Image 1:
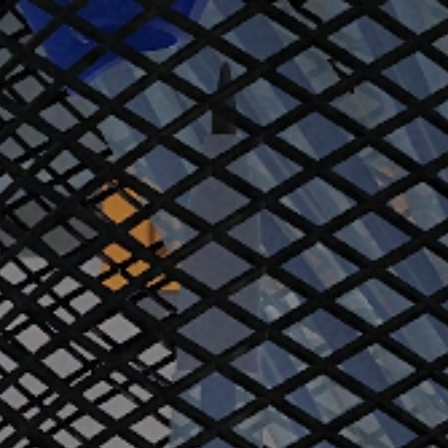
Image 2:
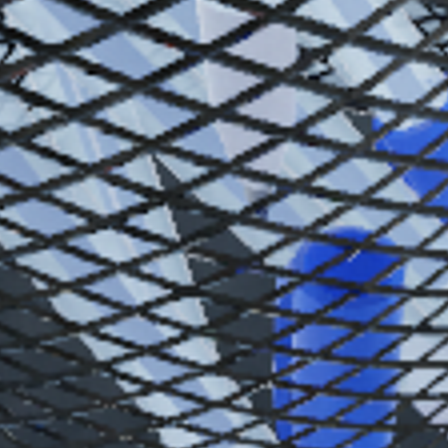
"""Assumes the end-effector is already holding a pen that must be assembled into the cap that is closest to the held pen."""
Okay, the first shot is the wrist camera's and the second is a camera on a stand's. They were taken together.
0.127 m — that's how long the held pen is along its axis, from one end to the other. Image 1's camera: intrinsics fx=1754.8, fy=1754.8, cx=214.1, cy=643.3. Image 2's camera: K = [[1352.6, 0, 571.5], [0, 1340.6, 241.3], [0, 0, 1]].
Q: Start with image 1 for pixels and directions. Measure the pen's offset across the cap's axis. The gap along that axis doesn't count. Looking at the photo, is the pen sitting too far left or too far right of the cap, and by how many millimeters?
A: Too far right, 8 mm

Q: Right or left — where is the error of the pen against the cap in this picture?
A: Right

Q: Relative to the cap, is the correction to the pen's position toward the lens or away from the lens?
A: Toward the lens

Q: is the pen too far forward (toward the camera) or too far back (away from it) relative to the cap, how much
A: too far back, 2 mm
